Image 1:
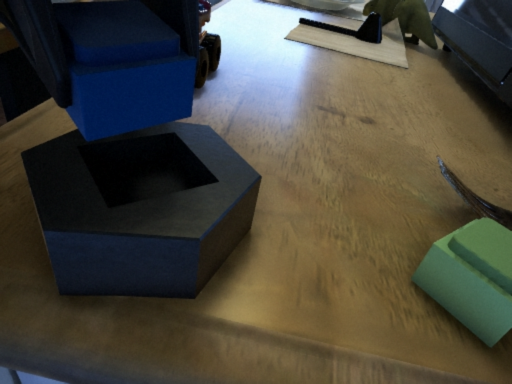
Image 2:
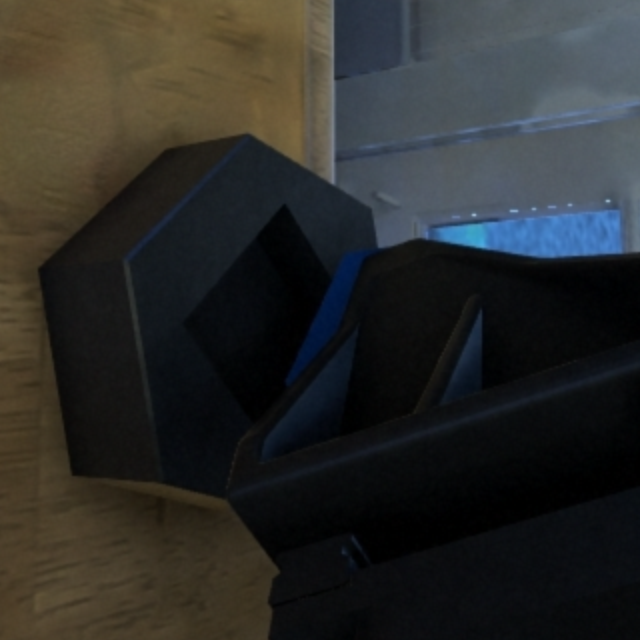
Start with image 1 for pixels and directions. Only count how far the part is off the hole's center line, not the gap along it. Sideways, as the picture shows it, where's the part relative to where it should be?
Too far left
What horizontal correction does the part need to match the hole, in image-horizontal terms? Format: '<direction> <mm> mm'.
right 8 mm
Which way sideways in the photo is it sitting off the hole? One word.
left
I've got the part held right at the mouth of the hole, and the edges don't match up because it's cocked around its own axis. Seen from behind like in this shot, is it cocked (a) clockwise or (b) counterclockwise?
b
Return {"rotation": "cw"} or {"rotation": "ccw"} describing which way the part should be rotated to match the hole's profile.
{"rotation": "cw"}
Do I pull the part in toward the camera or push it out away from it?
Pull it in toward the camera, 5 mm.
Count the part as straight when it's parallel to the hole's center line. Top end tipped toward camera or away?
toward
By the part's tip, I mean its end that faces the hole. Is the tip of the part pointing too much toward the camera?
No
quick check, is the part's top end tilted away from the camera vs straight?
no
